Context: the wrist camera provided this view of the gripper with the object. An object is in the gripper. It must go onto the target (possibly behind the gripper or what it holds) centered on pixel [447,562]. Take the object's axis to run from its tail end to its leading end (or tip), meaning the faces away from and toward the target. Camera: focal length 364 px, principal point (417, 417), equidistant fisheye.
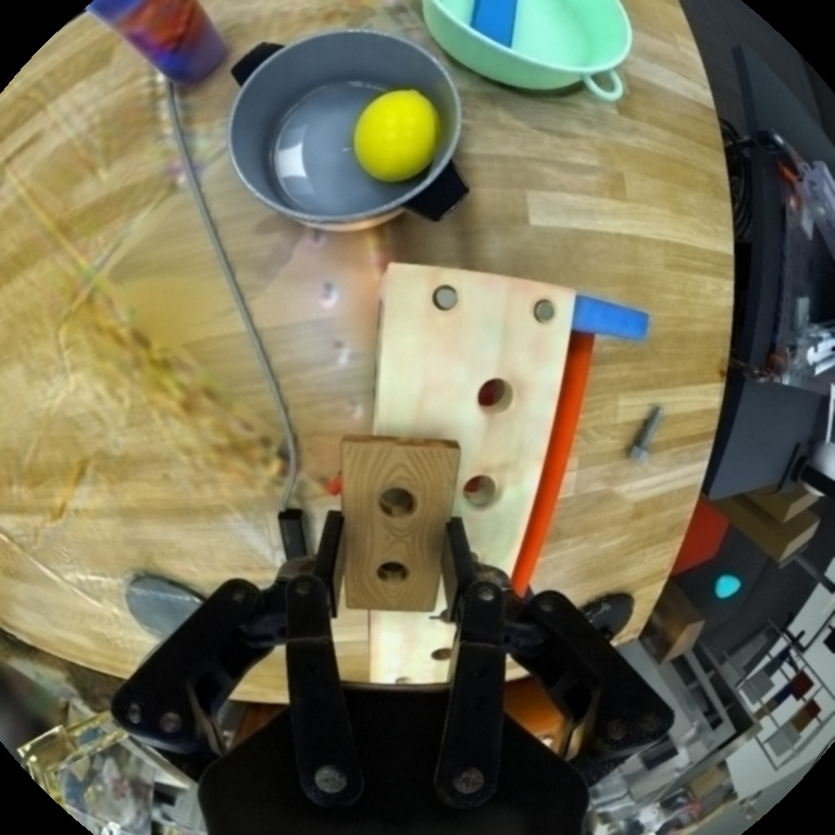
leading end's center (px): (394, 532)
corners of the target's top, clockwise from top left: (386, 261), (578, 288), (472, 682), (369, 688)
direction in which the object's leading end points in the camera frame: [-0.04, -0.36, 0.93]
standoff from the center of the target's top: 4.6 mm
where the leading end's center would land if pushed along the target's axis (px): (394, 525)
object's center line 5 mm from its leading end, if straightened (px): (395, 540)

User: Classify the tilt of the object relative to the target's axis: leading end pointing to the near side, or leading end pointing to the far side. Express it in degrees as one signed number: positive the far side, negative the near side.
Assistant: 0

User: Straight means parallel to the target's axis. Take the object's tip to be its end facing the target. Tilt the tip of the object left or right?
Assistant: Left

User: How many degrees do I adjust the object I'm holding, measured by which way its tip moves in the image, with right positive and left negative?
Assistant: -4°

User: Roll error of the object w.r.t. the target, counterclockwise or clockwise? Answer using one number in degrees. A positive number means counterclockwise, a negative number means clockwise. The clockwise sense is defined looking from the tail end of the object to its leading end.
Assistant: 0

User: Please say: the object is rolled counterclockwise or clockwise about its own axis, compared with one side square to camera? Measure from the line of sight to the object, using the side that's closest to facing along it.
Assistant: clockwise

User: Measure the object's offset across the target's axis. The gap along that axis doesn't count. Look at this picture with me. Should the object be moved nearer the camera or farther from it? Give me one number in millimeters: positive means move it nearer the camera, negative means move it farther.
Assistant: -27.5 mm

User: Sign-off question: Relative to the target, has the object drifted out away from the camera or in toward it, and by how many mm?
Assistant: In toward the camera, 27.5 mm
